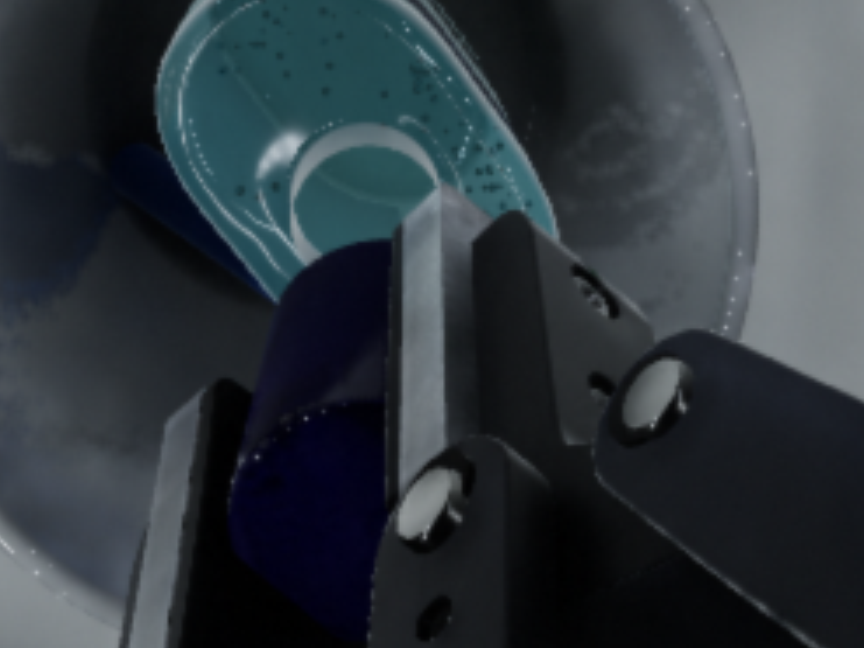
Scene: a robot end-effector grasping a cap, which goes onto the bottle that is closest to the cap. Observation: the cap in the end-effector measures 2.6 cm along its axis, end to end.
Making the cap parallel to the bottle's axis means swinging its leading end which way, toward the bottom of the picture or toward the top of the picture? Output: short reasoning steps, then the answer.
Leading end at (390, 345)
20 mm back along its center line: (376, 479)
If it were straight, that would be at (398, 423)
The difference has a component of 57.7 px toward the bottom of the picture
At about 11.9 px/mm, that's 57.7 / 11.9 = 4.8 mm
Its back end leans asin(4.8 / 20) = 14° that way, so its leading end points toward the top of the picture
Answer: down
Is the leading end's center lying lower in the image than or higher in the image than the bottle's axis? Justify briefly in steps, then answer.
Leading end at (390, 345), bottle at (369, 195)
Gap along the axis ≈ 22.6 mm
Pushed straight on, it lands at (384, 275)
Its miss has a component of 80.7 px toward the bottom of the picture
Scale that way ≈ 9.54 px/mm
Offset = 80.7 / 9.54 = 8.5 mm
Answer: lower
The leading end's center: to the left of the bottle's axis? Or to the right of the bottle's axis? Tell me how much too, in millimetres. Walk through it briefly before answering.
Leading end at (390, 345), bottle at (369, 195)
Gap along the axis ≈ 22.6 mm
Pushed straight on, it lands at (384, 275)
Its miss has a component of 14.2 px to the right
Scale that way ≈ 9.75 px/mm
Offset = 14.2 / 9.75 = 1.5 mm
Answer: 1.5 mm right
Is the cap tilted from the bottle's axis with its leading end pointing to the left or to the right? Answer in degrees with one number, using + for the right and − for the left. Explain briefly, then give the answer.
Leading end at (390, 345)
20 mm back along its center line: (376, 479)
If it were straight, that would be at (398, 423)
The difference has a component of 21.4 px to the left
At about 12.3 px/mm, that's 21.4 / 12.3 = 1.7 mm
Its back end leans asin(1.7 / 20) = 5° that way, so its leading end points to the right
Answer: 5
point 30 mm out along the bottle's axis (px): (376, 278)
